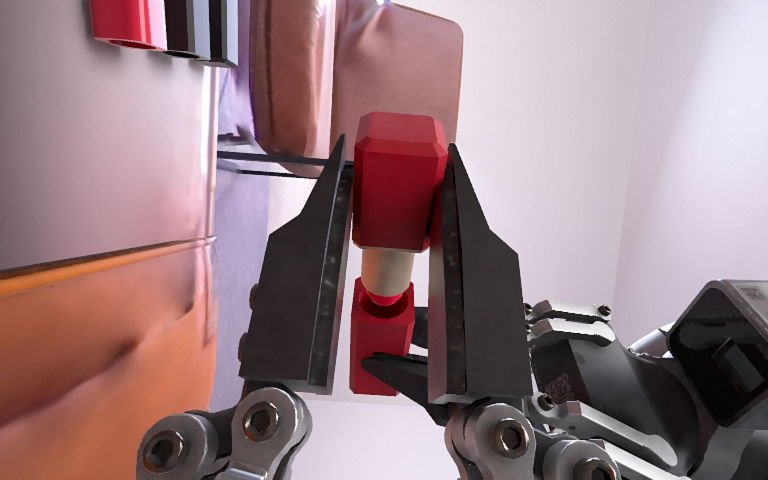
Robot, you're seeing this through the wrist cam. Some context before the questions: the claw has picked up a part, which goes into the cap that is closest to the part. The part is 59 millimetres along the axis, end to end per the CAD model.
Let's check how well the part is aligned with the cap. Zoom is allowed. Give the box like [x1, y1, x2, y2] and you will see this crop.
[300, 200, 480, 380]
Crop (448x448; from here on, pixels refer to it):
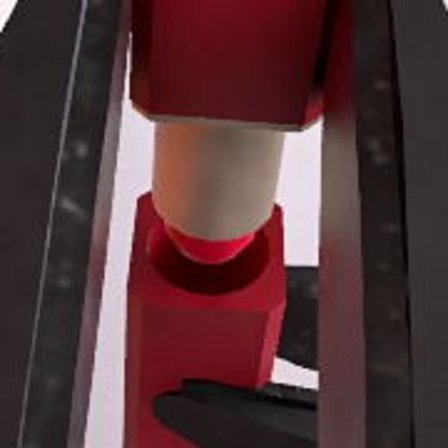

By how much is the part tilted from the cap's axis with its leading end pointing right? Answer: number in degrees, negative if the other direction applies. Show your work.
Leading end at [207, 245]
30 mm back along its center line: [227, 65]
If it were straight, that would be at [226, 66]
The difference has a component of 1.0 px right
At about 8.92 px/mm, that's 1.0 / 8.92 = 0.1 mm
Its back end leans asin(0.1 / 30) = 0° that way
=> 0

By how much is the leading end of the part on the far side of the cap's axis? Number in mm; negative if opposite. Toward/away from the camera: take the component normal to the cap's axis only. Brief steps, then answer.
Leading end at [207, 245], cap at [208, 246]
Gap along the axis ≈ 2.4 mm
Pushed straight in, it lands at [206, 257]
Its miss has a component of 10.7 px toward the camera
Scale that way ≈ 5.68 px/mm
Offset = 10.7 / 5.68 = 1.9 mm
=> -1.9

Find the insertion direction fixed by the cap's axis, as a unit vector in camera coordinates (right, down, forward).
[-0.07, 0.76, 0.64]

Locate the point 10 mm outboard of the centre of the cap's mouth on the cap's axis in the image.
[213, 194]

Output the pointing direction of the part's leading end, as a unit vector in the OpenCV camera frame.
[-0.07, 0.77, 0.63]
